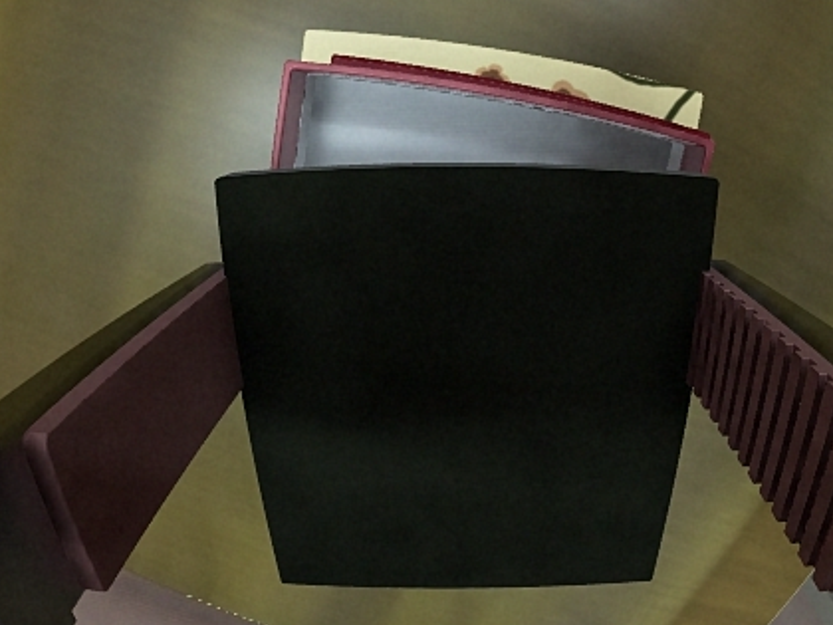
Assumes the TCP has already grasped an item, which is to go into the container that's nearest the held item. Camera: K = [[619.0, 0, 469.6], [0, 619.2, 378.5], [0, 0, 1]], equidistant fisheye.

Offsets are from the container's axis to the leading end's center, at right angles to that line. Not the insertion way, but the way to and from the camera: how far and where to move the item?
10.8 mm closer to the camera

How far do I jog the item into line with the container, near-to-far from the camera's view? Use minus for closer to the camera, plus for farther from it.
-10.8 mm

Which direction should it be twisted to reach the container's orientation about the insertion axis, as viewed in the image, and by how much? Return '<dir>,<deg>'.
clockwise,10
